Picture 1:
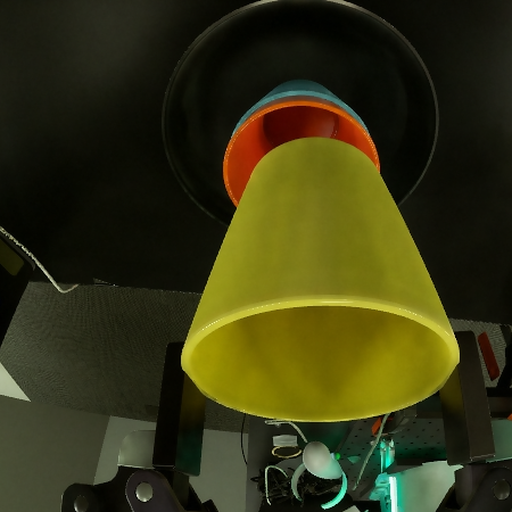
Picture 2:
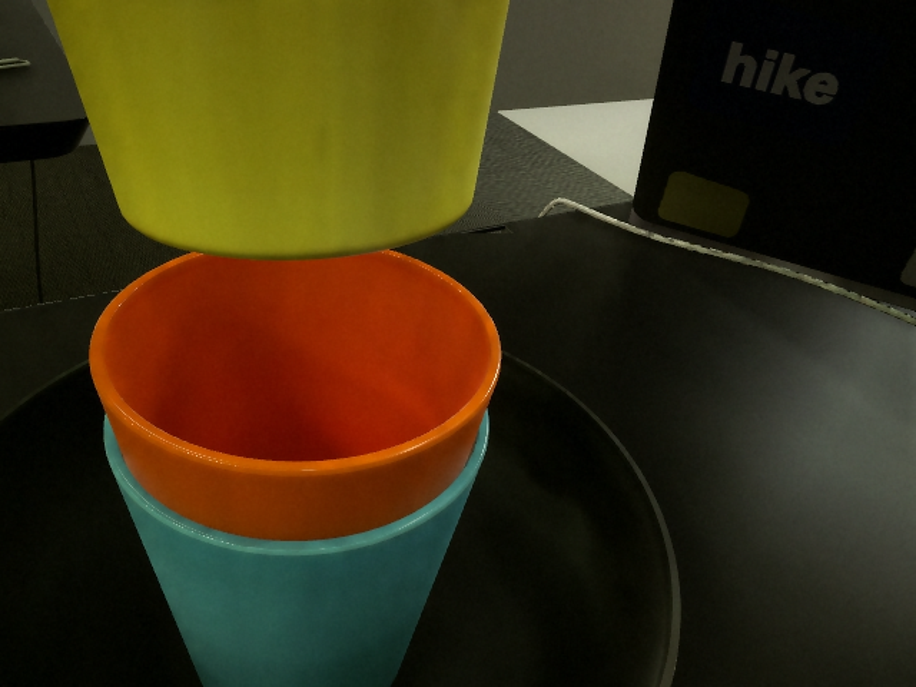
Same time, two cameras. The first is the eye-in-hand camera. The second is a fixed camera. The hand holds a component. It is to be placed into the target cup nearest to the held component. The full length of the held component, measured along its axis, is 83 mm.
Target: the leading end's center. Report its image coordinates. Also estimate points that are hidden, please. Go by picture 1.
(315, 191)

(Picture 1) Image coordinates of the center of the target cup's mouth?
(301, 175)

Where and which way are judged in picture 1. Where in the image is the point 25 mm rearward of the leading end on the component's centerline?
(317, 233)

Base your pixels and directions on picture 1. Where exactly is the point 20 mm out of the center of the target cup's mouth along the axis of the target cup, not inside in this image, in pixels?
(301, 194)

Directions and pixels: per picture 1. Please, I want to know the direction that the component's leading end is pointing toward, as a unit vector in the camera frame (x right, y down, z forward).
[0.02, -0.85, 0.52]

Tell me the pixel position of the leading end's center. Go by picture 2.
(303, 200)

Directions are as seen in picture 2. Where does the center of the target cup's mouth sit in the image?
(306, 330)

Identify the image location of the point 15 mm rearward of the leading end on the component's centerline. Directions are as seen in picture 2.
(296, 106)

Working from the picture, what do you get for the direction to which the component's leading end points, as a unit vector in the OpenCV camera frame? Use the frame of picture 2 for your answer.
[-0.03, 0.88, 0.47]

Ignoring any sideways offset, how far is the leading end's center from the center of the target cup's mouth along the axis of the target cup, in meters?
0.0324 m

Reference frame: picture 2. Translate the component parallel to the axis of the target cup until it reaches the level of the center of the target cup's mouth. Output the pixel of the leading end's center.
(302, 360)

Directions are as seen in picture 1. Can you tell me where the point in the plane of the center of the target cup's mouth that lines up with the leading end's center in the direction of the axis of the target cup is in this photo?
(313, 160)

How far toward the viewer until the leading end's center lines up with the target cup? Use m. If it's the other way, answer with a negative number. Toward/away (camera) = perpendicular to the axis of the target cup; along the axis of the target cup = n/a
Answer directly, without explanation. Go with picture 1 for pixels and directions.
-0.0081

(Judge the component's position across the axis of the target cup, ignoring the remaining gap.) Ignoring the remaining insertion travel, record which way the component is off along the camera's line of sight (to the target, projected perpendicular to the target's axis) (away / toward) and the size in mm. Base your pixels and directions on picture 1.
Toward, 8.1 mm

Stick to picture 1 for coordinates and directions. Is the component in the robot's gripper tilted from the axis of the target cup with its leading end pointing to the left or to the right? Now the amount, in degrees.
1 degree right

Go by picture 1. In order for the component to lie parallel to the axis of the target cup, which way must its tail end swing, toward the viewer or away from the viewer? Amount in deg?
9 degrees toward
